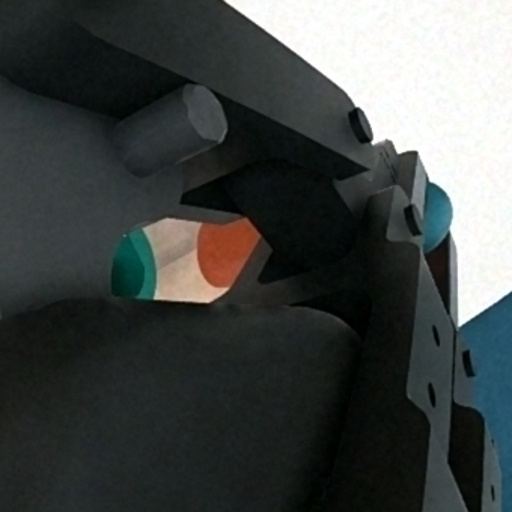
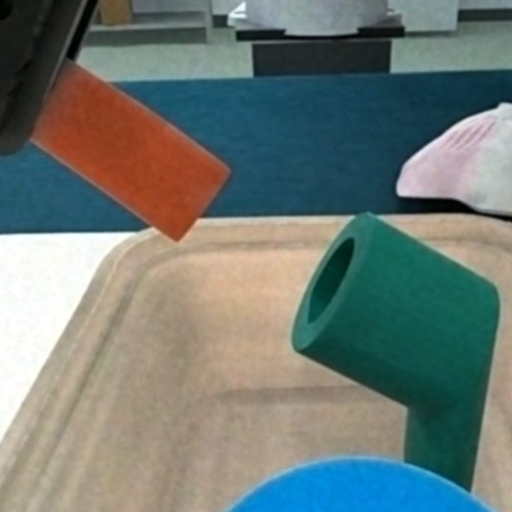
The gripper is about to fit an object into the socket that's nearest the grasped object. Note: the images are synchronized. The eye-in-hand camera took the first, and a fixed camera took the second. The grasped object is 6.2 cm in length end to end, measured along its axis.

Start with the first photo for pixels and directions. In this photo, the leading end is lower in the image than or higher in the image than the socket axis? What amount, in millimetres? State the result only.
lower, 1.7 mm
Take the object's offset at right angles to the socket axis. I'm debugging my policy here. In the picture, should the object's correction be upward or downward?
Upward
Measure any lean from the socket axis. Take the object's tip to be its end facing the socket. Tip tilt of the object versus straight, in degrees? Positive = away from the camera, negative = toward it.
+5°
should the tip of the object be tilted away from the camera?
no
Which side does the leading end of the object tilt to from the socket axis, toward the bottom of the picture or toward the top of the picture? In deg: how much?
up, 5°
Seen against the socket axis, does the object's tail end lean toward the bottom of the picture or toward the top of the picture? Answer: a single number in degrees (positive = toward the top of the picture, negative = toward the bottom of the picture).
-5
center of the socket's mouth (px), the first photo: (122, 265)
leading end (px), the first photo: (216, 251)
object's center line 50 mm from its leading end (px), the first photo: (404, 230)
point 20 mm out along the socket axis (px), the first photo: (179, 252)
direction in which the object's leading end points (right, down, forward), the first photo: [-0.84, 0.11, 0.54]
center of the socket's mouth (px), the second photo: (329, 280)
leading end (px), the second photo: (205, 206)
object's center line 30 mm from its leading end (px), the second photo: (80, 121)
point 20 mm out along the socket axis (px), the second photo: (248, 237)
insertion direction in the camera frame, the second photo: [0.86, 0.47, 0.21]
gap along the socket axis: 31.0 mm
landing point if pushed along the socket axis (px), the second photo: (331, 274)
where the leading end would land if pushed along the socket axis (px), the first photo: (123, 271)
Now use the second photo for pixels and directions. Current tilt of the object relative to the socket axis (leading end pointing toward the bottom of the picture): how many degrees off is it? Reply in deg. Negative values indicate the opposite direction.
7
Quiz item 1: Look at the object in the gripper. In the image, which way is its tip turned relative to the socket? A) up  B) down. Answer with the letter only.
B
